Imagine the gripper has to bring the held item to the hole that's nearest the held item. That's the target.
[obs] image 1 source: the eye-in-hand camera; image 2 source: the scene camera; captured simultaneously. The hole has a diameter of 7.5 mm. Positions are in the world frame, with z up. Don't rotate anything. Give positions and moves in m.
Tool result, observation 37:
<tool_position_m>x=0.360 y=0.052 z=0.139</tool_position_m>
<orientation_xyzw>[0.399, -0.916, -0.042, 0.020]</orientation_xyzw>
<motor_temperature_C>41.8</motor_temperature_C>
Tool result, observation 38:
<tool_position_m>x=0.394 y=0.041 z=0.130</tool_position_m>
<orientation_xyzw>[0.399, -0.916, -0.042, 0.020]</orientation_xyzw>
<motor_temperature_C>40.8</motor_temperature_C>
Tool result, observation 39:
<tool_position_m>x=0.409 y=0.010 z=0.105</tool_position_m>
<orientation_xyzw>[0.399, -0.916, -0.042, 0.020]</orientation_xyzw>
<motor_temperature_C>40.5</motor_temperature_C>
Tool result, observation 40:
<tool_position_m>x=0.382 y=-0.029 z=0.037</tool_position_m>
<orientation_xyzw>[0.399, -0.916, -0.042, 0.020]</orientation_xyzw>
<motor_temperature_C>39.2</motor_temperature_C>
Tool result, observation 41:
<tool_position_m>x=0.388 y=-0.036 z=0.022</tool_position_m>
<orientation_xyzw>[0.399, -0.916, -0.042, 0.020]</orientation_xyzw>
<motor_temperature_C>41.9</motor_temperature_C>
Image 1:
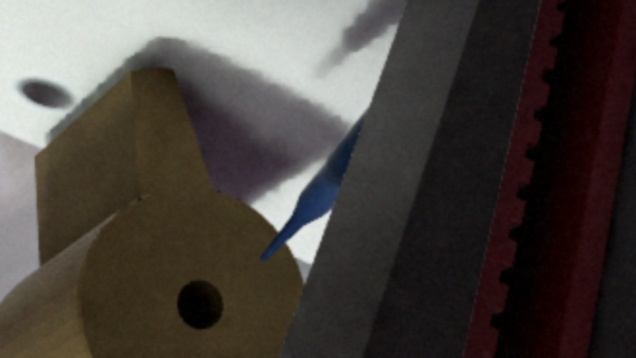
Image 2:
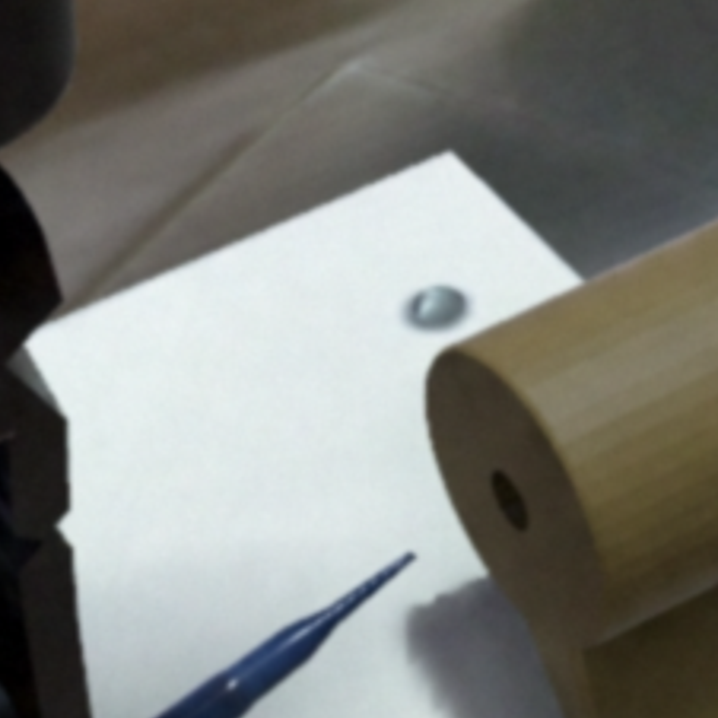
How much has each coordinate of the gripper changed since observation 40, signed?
x=0.006 y=-0.007 z=-0.015

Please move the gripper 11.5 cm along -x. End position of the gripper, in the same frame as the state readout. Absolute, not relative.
x=0.273 y=-0.036 z=0.022

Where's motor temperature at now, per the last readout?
41.9 C
